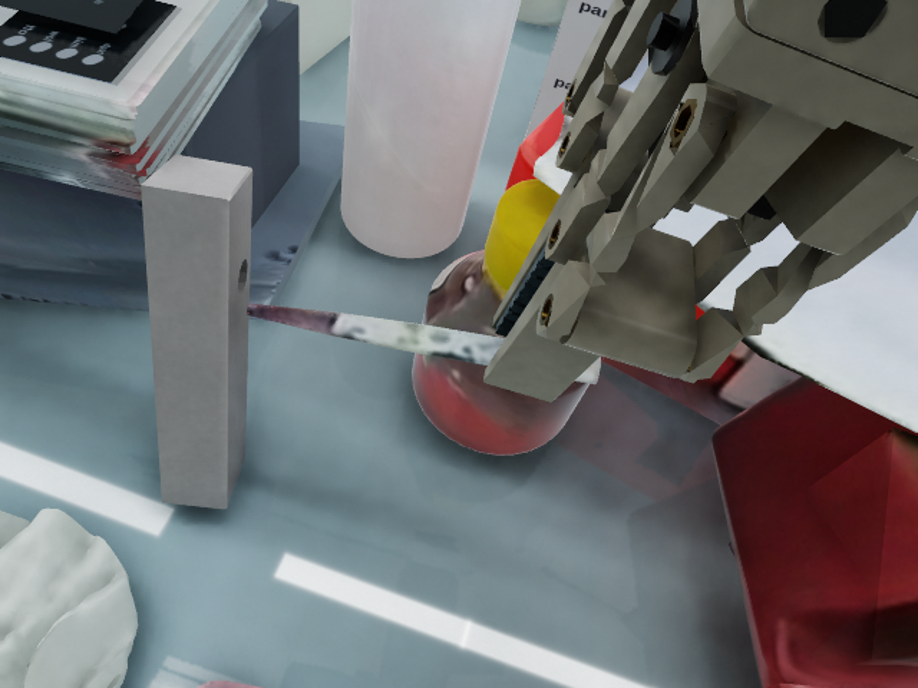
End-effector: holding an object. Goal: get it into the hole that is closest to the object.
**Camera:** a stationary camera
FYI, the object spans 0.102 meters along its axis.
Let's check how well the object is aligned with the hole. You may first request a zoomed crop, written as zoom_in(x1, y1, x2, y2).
zoom_in(180, 220, 360, 400)
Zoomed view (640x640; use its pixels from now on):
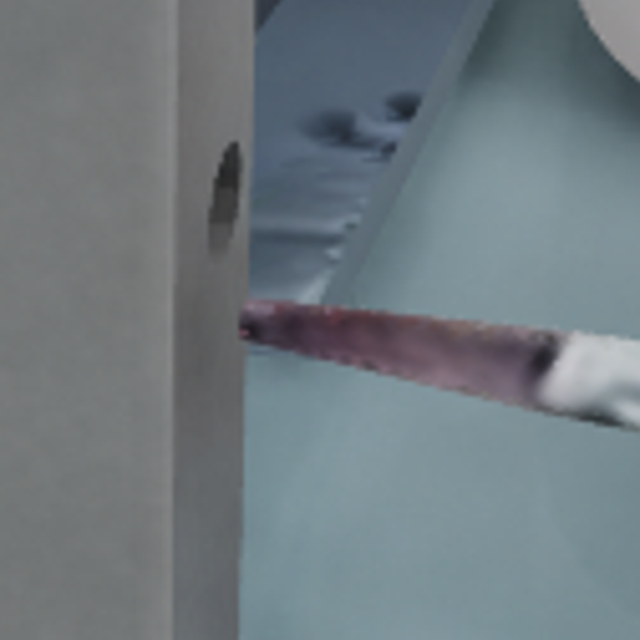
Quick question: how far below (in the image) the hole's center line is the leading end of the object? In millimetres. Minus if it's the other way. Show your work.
Leading end at (247, 318), hole at (225, 205)
Gap along the axis ≈ 3.5 mm
Pushed straight in, it lands at (203, 312)
Its miss has a component of 108.6 px down in the image
Scale that way ≈ 12.18 px/mm
Offset = 108.6 / 12.18 = 8.9 mm
Answer: 8.9
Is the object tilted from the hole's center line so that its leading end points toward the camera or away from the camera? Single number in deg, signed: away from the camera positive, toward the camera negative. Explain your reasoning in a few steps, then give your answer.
If it were straight, the object would be seen about 79° from end-on
It's seen about 70° from end-on
Its back end leans 79 - 70 = 9° toward the camera, so its leading end points away from the camera
Answer: 9
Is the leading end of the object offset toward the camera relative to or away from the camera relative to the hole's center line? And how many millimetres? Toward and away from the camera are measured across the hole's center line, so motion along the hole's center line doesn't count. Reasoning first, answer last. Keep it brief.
Leading end at (247, 318), hole at (225, 205)
Gap along the axis ≈ 3.5 mm
Pushed straight in, it lands at (203, 312)
Its miss has a component of 6.5 px toward the camera
Scale that way ≈ 2.59 px/mm
Offset = 6.5 / 2.59 = 2.5 mm
Answer: 2.5 mm toward
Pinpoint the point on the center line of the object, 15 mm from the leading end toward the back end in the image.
(426, 349)
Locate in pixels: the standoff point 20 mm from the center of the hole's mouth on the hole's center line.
(469, 243)
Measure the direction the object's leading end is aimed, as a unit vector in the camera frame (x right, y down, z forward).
[-0.98, -0.17, 0.04]
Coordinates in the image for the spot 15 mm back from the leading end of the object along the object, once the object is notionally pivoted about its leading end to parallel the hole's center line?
(433, 346)
